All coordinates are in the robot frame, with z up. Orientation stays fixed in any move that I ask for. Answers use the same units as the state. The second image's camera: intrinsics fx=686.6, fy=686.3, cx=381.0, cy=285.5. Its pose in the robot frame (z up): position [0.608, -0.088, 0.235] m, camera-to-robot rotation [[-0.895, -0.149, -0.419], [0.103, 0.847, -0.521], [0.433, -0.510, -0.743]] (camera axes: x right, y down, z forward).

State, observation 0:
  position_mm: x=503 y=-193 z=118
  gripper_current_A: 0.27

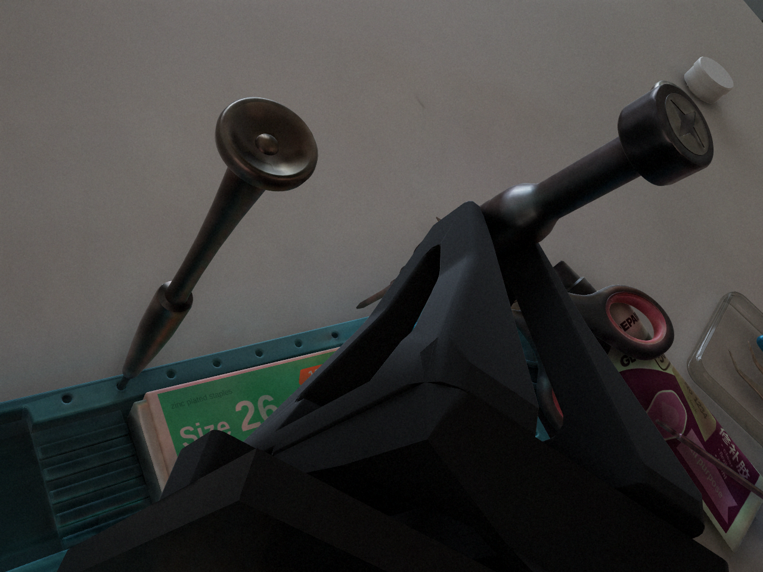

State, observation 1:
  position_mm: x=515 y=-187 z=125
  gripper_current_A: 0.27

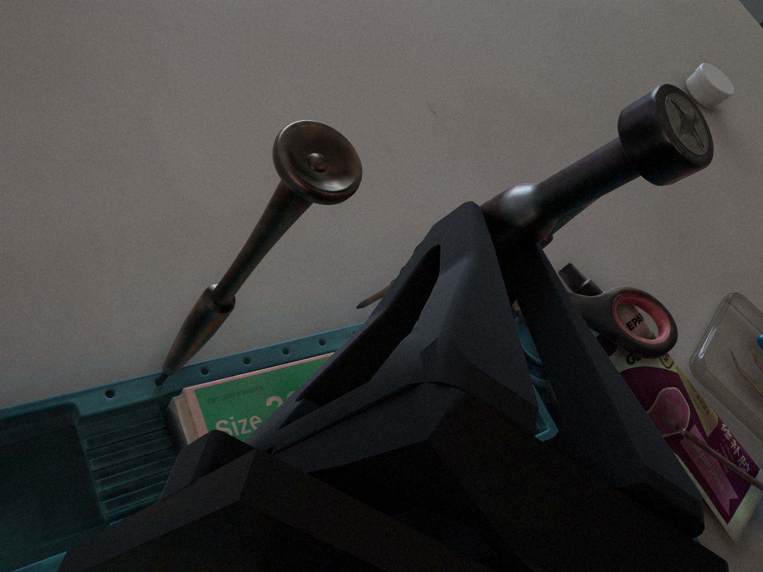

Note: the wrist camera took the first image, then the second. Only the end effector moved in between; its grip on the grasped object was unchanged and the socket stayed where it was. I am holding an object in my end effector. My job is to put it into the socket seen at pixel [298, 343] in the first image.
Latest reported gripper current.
0.27 A
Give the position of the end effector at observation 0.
x=503 y=-193 z=118
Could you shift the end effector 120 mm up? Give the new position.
x=515 y=-187 z=245
